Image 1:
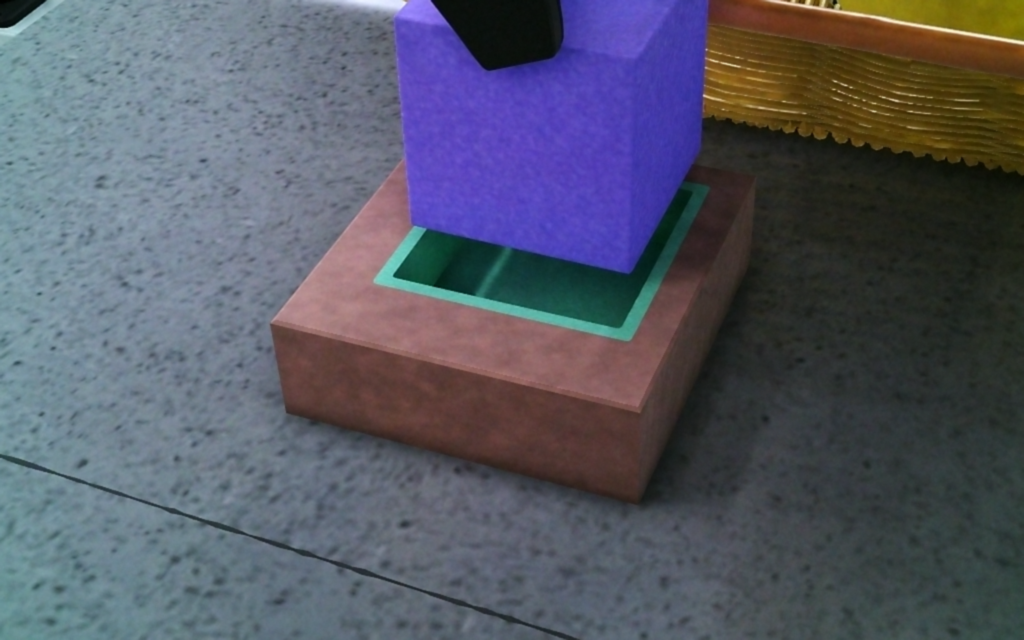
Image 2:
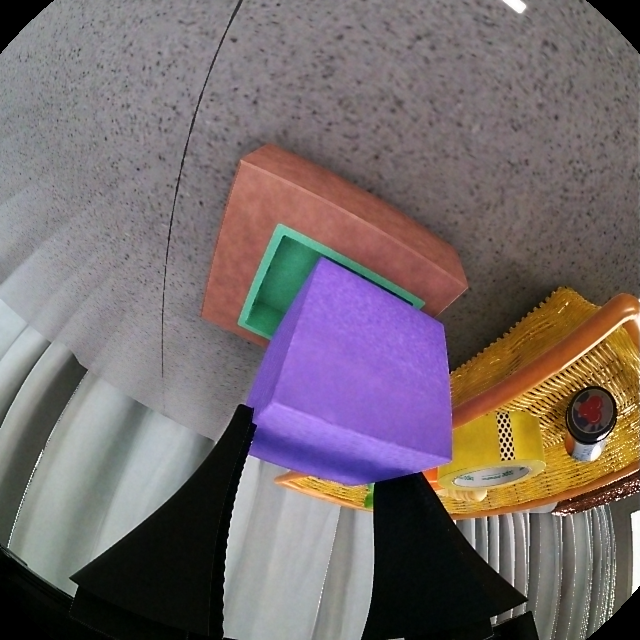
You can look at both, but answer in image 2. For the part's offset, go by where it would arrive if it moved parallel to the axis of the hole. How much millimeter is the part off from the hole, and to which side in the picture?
15.3 mm to the right
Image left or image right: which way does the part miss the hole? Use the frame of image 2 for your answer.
Image right
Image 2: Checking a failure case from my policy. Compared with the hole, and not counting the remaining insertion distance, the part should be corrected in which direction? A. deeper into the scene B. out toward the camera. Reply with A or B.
B
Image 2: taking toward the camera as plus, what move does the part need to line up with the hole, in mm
+2.9 mm
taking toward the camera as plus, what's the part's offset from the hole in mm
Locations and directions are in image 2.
-2.9 mm
